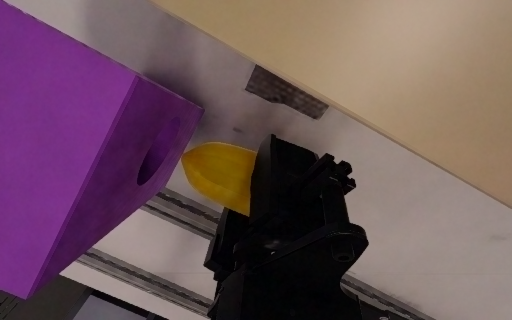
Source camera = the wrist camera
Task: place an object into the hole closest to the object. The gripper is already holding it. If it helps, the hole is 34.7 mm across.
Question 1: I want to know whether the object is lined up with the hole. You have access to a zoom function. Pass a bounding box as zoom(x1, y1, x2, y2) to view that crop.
zoom(100, 70, 270, 240)
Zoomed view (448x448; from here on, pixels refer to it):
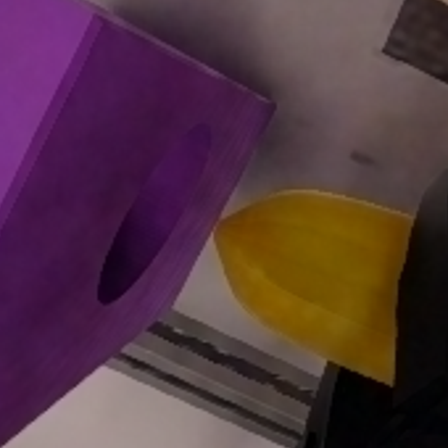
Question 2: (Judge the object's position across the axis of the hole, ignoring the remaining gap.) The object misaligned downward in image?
No
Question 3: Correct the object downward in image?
Yes
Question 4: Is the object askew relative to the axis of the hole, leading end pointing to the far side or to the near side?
Near side
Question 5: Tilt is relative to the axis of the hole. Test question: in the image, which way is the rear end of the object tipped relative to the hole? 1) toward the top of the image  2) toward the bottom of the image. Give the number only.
1
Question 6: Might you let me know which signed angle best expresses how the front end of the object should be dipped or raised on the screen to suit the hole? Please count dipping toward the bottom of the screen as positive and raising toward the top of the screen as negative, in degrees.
-7°
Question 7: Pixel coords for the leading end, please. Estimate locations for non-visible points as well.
(214, 228)
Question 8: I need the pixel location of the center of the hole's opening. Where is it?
(159, 213)
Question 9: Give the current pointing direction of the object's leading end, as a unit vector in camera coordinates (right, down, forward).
[-0.88, -0.36, -0.32]
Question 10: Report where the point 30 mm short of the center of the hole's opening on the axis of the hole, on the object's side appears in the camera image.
(317, 295)
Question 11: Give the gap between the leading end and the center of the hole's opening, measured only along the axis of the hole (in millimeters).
8.7 mm
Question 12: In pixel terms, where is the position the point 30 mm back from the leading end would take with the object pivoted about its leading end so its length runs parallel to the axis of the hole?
(365, 307)
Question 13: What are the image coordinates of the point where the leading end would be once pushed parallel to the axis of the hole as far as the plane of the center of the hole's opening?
(168, 205)
